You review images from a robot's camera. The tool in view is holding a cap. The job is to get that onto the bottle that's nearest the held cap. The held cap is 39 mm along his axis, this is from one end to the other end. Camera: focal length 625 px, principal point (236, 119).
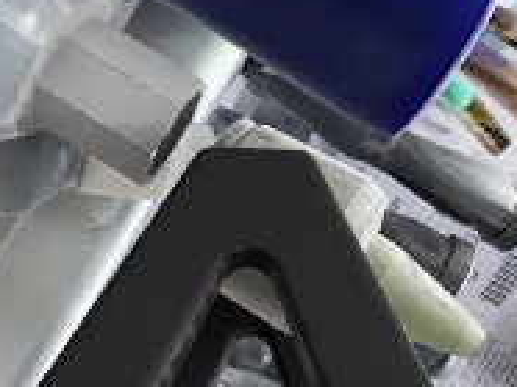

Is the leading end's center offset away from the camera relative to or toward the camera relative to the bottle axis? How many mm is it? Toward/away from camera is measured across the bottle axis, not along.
Can't tell exactly from this view: somewhere between 3.0 mm toward and 9.0 mm away. A closer look or another angle would help.

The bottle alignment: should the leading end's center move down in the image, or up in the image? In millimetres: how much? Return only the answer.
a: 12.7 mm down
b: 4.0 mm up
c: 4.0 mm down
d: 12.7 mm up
b

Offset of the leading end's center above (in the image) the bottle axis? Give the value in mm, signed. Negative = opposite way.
-4.0

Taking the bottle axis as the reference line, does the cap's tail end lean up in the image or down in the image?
Up

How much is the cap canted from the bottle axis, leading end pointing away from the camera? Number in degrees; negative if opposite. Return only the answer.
+15

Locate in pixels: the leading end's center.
(213, 190)

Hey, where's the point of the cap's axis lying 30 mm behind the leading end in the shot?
(411, 300)

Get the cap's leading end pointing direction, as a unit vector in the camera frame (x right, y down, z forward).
[-0.85, -0.43, 0.31]

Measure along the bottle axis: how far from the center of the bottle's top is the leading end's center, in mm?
8.9 mm

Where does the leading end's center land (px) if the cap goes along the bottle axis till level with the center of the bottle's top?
(160, 157)
